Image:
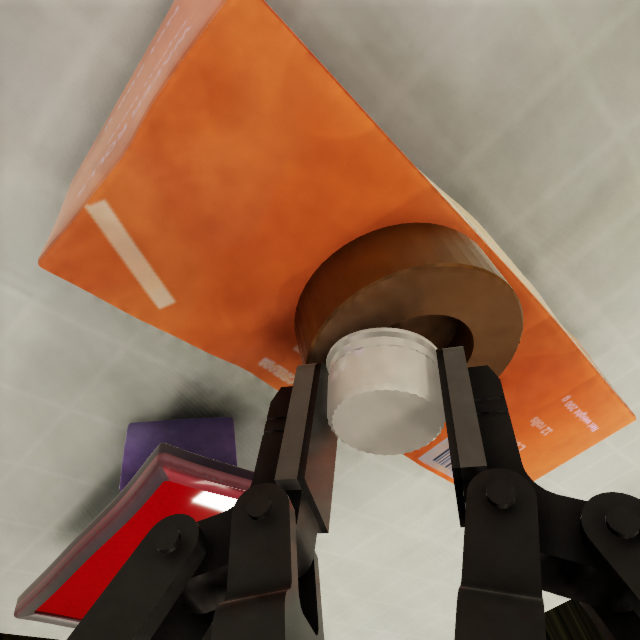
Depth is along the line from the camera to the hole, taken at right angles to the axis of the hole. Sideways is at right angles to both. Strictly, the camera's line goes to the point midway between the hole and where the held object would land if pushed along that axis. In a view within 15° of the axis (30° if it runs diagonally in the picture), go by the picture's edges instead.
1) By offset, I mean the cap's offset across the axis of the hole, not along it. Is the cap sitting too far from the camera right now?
No
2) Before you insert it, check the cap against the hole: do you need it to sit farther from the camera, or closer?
Farther
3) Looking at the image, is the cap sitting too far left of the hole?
Yes
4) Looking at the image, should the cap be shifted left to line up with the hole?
No
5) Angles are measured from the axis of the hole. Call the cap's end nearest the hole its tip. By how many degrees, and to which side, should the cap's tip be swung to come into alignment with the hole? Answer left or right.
14.7 degrees, left
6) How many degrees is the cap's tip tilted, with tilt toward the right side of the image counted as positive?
14.7°
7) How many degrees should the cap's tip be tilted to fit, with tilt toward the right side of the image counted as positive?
-14.7°
